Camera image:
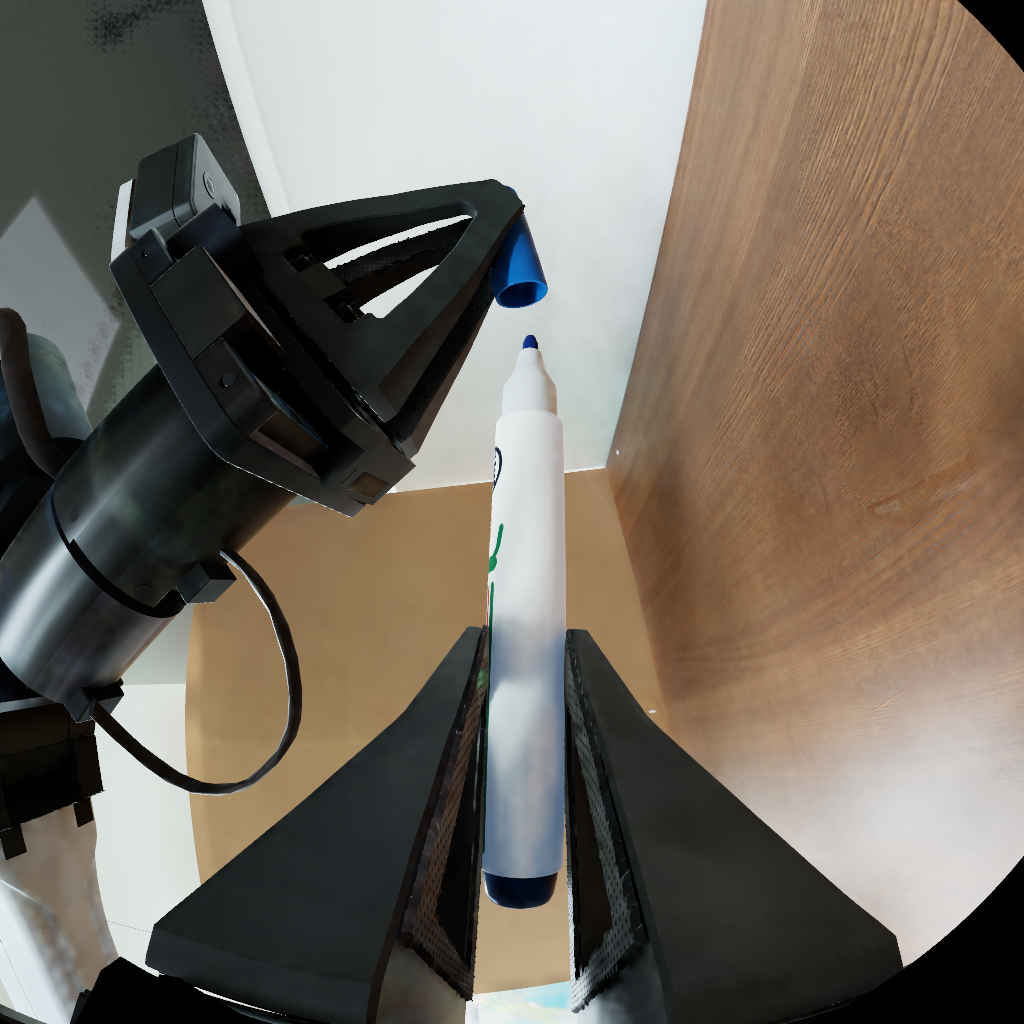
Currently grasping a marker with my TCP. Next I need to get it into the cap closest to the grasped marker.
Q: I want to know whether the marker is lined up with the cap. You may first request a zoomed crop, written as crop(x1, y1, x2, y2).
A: crop(420, 160, 670, 410)
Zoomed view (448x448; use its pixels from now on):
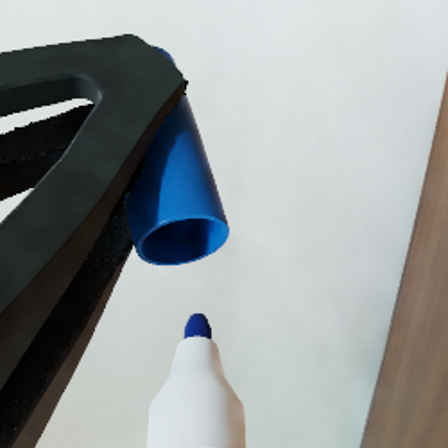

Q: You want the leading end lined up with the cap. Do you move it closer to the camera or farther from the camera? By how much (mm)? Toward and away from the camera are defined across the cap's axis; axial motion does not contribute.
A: farther, 8.4 mm

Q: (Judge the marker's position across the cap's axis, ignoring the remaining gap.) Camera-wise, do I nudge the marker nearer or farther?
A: farther

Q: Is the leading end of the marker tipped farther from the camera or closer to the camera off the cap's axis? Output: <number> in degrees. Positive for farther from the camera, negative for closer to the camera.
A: 17

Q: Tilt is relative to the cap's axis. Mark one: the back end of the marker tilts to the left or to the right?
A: left
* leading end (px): [197, 315]
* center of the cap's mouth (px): [182, 241]
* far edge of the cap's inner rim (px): [188, 260]
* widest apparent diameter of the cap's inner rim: 84 px
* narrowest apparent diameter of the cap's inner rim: 41 px
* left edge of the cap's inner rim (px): [141, 251]
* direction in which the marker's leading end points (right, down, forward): [0.03, -0.93, 0.37]
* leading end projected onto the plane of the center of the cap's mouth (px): [171, 216]
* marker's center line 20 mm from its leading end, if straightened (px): [229, 442]
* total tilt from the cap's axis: 20 degrees
